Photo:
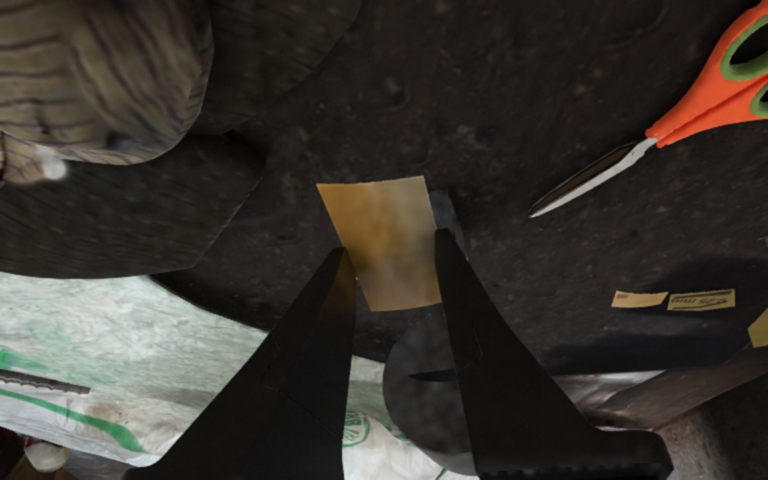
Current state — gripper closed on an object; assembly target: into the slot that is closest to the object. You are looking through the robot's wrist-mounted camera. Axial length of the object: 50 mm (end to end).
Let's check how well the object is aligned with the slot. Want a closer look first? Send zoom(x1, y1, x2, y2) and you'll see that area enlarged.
zoom(280, 110, 630, 460)
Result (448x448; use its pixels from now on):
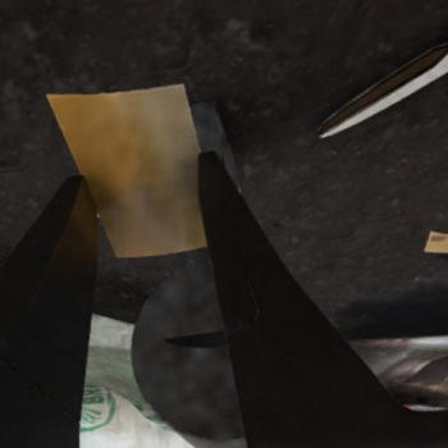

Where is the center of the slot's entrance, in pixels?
[220, 339]

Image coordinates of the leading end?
[169, 253]

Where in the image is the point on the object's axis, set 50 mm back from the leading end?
[100, 83]

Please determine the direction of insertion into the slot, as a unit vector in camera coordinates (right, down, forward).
[0.33, 0.56, 0.76]

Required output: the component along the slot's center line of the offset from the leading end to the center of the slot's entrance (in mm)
21.3 mm

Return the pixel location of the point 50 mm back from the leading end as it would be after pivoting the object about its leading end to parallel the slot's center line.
[95, 133]

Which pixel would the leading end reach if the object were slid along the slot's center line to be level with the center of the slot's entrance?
[191, 288]

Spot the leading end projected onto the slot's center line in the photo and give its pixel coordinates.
[200, 307]

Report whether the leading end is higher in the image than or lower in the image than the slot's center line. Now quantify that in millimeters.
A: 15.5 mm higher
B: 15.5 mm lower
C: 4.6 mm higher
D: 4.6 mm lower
A

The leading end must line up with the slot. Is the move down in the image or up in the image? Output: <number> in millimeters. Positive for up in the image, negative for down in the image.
-15.5

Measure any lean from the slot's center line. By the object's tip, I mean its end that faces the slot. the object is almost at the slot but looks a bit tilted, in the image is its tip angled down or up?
its tip is angled down.

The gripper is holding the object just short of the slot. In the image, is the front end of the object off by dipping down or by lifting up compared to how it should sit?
down

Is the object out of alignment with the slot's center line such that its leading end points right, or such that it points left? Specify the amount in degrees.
right, 0.5°
